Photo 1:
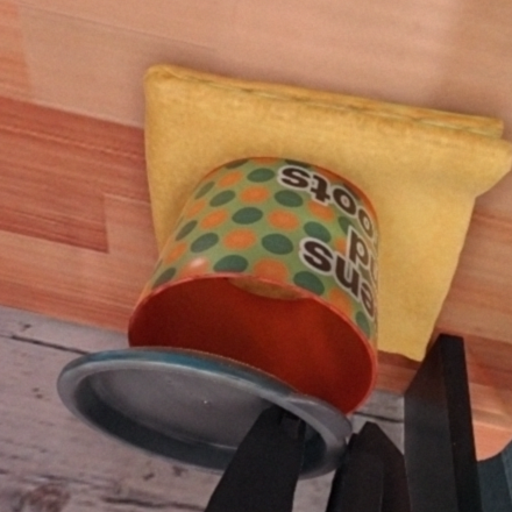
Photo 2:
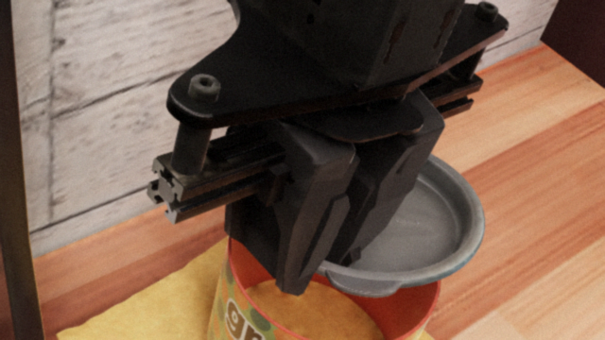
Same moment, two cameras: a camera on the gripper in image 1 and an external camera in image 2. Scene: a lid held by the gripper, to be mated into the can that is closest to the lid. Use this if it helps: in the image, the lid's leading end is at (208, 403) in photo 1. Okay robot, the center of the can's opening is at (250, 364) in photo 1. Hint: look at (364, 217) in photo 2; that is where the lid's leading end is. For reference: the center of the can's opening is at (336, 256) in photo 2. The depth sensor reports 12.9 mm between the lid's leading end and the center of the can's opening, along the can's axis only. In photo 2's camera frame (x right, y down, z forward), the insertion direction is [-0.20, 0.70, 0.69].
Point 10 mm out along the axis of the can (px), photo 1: (241, 398)
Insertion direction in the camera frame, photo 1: [0.14, -0.65, 0.74]
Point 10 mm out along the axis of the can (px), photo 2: (344, 234)
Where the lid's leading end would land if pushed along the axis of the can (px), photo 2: (353, 246)
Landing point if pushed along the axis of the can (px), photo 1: (221, 359)
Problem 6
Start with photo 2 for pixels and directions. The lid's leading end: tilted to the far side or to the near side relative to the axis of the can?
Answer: Near side
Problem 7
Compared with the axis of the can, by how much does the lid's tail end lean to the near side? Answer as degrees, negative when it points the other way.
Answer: -5.7
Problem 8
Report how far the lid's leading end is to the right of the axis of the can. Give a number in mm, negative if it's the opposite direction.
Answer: 3.8
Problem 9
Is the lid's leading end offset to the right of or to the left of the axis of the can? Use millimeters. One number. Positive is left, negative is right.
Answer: -3.8
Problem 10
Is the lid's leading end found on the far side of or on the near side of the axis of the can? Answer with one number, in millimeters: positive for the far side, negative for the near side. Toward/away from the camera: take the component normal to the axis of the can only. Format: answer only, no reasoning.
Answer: 6.2
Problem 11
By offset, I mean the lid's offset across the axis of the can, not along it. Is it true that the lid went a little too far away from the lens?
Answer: Yes
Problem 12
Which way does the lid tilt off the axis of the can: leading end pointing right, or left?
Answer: Right
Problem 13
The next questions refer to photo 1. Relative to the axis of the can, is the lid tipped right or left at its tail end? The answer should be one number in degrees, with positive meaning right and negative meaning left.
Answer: -0.2
